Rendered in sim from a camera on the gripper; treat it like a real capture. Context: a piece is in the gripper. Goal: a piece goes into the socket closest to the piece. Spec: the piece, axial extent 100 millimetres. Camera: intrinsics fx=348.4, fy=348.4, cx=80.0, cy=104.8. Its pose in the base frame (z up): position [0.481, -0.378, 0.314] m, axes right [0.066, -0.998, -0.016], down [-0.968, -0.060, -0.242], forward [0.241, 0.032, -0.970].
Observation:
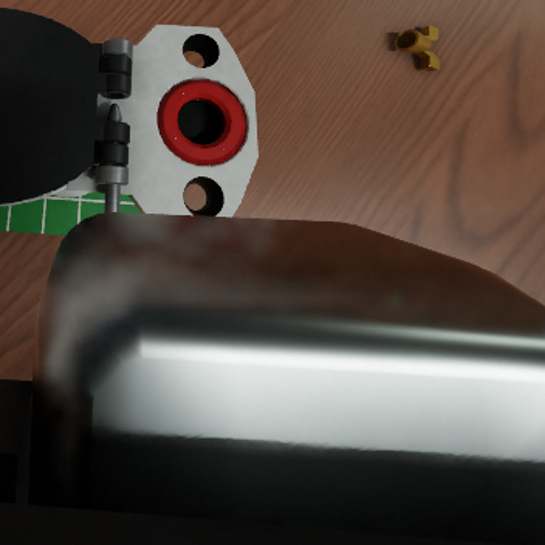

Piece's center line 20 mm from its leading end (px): (113, 151)
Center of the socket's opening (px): (115, 95)

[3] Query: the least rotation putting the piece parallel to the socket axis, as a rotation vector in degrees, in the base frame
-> [0, -1, -1]

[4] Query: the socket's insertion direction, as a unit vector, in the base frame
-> [1.00, 0.00, 0.01]

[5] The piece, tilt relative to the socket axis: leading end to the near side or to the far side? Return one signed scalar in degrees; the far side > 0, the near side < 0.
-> +1
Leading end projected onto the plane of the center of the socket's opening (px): (115, 96)
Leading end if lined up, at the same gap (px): (115, 102)

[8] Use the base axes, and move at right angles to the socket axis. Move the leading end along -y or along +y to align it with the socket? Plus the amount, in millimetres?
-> 0.0 mm

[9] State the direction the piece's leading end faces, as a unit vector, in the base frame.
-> [1.00, 0.02, 0.00]

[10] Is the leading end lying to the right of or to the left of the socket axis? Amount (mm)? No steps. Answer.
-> 0.1 mm left

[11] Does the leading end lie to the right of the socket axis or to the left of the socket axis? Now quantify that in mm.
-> 0.1 mm left

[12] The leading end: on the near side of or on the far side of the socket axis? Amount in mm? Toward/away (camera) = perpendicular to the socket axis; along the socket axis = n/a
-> Hard to tell from this view: somewhere between 1.0 mm to the near side and 9.0 mm to the far side. A closer look or another angle would help.
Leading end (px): (114, 103)
